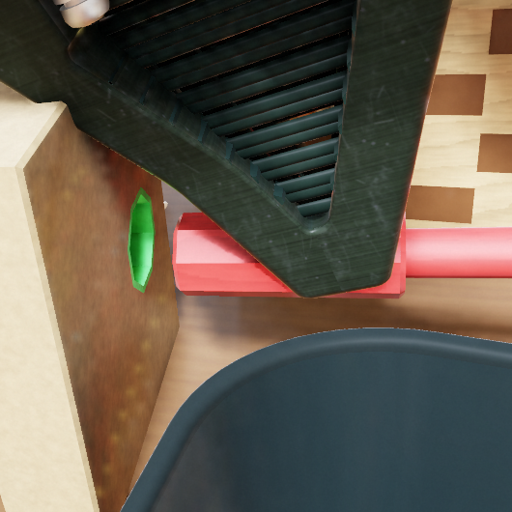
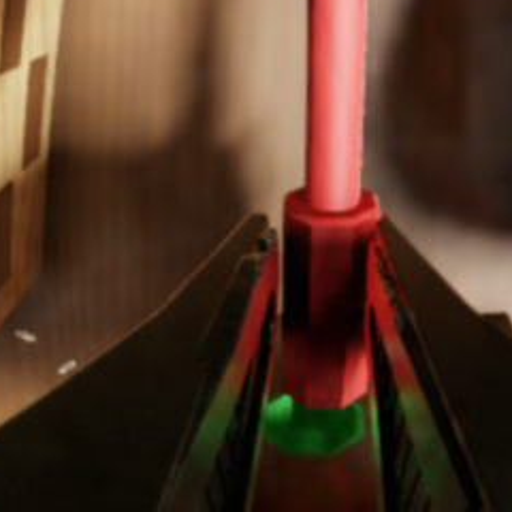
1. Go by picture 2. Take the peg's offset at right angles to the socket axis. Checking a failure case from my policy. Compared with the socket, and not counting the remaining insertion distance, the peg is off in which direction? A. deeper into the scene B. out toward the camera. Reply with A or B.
A

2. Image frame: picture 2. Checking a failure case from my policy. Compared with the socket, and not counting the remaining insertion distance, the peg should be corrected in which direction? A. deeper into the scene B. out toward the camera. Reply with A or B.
B

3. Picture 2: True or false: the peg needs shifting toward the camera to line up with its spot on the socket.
True

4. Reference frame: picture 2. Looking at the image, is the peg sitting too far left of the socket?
No

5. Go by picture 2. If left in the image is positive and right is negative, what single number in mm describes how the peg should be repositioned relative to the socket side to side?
+1.7 mm
